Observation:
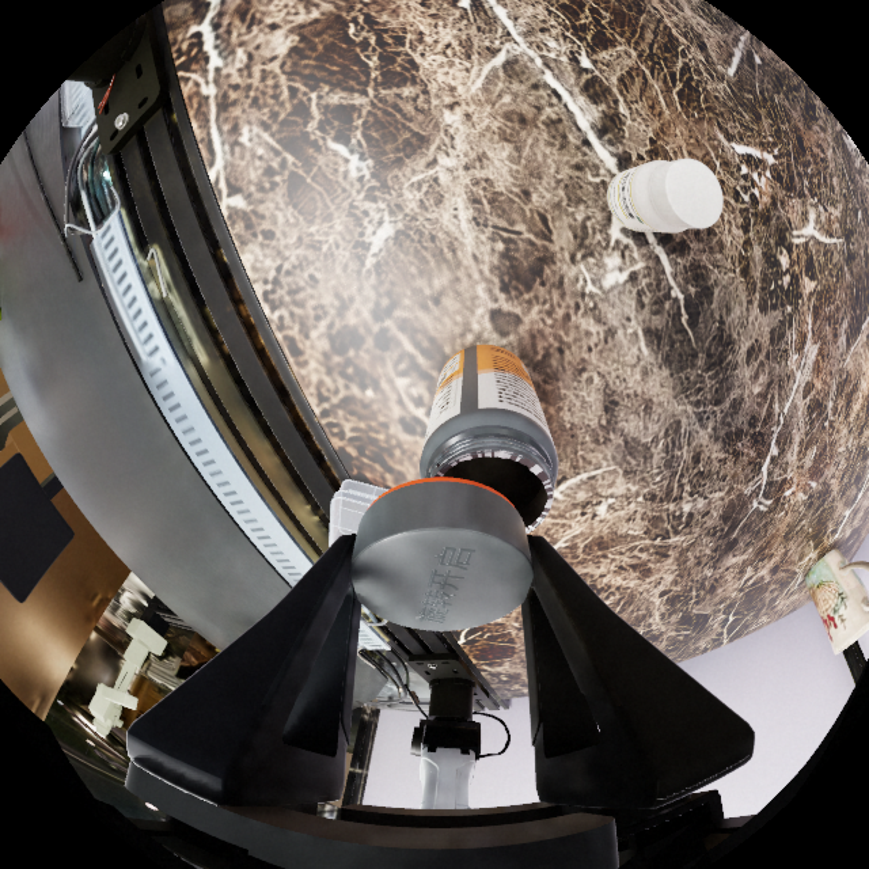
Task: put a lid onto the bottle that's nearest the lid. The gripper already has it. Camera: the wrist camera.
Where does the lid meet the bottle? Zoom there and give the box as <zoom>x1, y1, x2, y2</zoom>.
<zoom>310, 340, 640, 670</zoom>
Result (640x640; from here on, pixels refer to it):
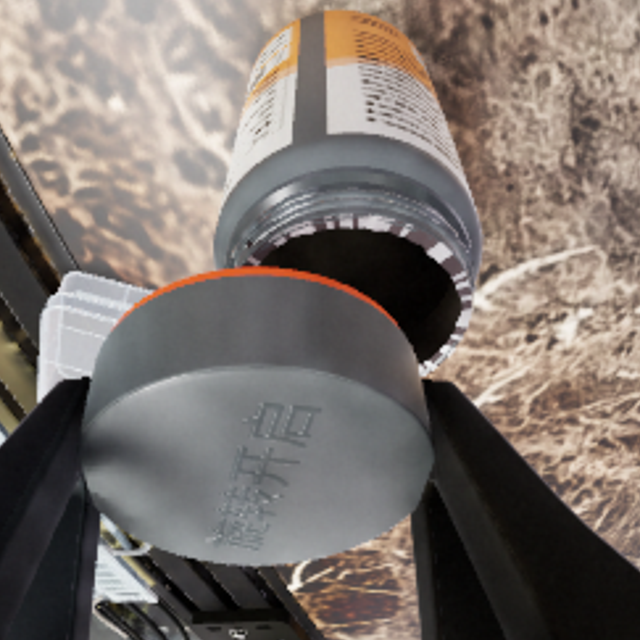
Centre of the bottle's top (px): [350, 316]
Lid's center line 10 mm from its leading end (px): [256, 437]
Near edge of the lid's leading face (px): [252, 265]
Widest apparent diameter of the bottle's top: 247 px
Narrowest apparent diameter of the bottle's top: 183 px
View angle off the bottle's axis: 42°
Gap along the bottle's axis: 17 mm
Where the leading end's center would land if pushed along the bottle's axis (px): [264, 316]
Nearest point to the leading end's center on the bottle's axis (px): [352, 389]
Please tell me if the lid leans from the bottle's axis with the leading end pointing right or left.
Left
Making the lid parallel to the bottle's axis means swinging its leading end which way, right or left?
Right
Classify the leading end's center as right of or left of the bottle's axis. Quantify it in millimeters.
15 mm left
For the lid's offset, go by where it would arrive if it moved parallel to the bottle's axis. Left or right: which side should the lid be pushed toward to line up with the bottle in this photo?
right
